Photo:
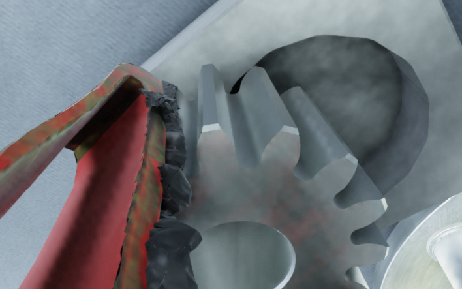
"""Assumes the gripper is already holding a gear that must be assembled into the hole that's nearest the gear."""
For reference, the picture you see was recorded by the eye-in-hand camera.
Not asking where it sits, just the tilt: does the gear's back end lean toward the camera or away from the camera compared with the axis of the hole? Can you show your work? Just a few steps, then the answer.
If it were straight, the gear would be seen about 35° from end-on
It's seen about 32° from end-on
Its back end leans 35 - 32 = 3° toward the camera, so its leading end points away from the camera
Final answer: toward
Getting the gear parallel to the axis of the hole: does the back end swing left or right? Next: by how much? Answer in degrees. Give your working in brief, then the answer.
Leading end at (226, 168)
20 mm back along its center line: (234, 238)
If it were straight, that would be at (218, 244)
The difference has a component of 16.6 px right
At about 6.61 px/mm, that's 16.6 / 6.61 = 2.5 mm
Its back end leans asin(2.5 / 20) = 7° that way, so its leading end points left
Final answer: left, 7°
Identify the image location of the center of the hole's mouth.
(321, 140)
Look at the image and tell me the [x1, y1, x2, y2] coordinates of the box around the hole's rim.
[218, 34, 429, 217]
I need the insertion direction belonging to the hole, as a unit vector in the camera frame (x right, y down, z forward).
[0.02, -0.53, 0.85]
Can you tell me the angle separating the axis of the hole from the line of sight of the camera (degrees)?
32°
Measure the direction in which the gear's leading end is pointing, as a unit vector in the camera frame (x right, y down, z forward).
[-0.09, -0.47, 0.88]
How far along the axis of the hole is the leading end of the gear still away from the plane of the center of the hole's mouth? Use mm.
9.0 mm
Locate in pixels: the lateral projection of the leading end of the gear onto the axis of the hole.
(329, 163)
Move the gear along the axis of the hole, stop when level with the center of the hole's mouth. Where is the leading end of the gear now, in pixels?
(228, 144)
